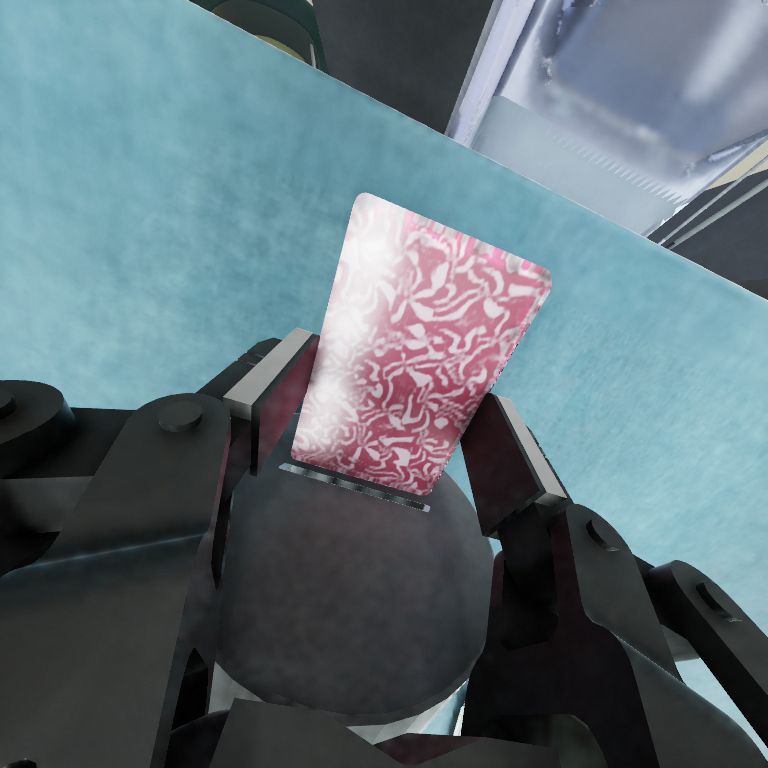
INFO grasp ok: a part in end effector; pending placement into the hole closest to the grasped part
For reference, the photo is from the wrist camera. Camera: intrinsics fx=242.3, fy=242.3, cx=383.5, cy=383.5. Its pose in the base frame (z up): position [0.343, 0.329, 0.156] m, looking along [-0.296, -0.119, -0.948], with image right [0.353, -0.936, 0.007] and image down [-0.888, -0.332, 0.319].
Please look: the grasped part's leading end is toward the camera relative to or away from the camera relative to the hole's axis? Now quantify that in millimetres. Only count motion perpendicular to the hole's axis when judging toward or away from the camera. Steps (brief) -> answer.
Leading end at (361, 478), hole at (358, 488)
Gap along the axis ≈ 5.0 mm
Pushed straight in, it lands at (357, 488)
Its miss has a component of 0.2 px toward the camera
Scale that way ≈ 1.73 px/mm
Offset = 0.2 / 1.73 = 0.1 mm
Final answer: toward, 0.1 mm
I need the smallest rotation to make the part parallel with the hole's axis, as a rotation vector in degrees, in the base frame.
[0, 4, 0]
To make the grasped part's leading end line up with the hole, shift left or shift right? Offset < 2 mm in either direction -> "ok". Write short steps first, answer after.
Leading end at (361, 478), hole at (358, 488)
Gap along the axis ≈ 5.0 mm
Pushed straight in, it lands at (357, 488)
Its miss has a component of 0.5 px left
Scale that way ≈ 2.43 px/mm
Offset = 0.5 / 2.43 = 0.2 mm
Final answer: ok
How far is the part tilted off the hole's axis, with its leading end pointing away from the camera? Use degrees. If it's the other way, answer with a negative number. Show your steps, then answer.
If it were straight, the part would be seen about 51° from end-on
It's seen about 47° from end-on
Its rear end leans 51 - 47 = 4° toward the camera, so its leading end points away from the camera
Final answer: 4
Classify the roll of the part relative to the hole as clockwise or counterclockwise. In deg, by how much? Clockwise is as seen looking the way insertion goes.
0 deg
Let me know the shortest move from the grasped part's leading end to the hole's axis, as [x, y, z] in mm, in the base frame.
[0.0, -0.2, -0.1]
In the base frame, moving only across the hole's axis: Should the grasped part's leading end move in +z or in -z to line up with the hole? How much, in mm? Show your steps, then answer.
Move right ≈ 0.2 mm, along [0.00, -0.98, 0.19]
Move away from the camera ≈ 0.1 mm, along [0.00, -0.19, -0.98]
z: 0.2 × 0.19 + 0.1 × -0.98 = -0.1 mm
Final answer: -z, 0.1 mm
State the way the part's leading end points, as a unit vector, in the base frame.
[-1.00, -0.01, -0.07]
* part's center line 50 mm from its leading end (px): (408, 369)
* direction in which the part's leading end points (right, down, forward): [-0.35, 0.87, 0.36]
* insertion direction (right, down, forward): [-0.35, 0.89, 0.30]
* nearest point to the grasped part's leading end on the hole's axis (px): (362, 478)
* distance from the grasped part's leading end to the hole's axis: 0.3 mm
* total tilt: 4 deg
